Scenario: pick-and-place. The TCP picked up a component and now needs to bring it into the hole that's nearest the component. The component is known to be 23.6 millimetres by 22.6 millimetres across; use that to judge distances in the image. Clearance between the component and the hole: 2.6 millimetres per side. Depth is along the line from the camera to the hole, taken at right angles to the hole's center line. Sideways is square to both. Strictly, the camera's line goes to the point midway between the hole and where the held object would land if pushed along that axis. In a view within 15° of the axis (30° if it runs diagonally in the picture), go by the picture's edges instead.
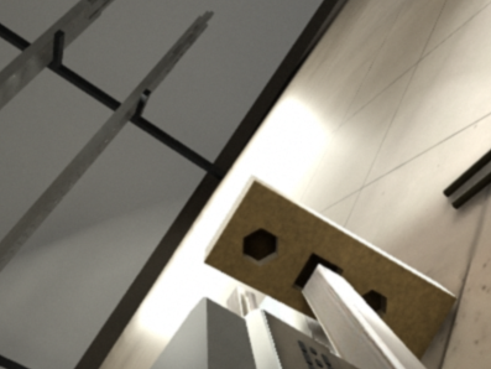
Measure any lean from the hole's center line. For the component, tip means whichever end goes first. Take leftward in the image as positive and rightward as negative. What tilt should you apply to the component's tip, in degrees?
-2°

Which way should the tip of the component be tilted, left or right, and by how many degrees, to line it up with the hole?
Right, 2 degrees

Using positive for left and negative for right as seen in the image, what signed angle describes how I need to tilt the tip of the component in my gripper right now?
-2°

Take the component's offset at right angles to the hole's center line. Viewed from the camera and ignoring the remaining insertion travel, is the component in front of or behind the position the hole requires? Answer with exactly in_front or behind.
behind

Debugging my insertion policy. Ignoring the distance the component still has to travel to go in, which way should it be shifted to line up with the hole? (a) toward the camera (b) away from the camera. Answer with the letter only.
a

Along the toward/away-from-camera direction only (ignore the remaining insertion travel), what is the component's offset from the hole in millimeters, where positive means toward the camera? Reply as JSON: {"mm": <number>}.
{"mm": -5.7}
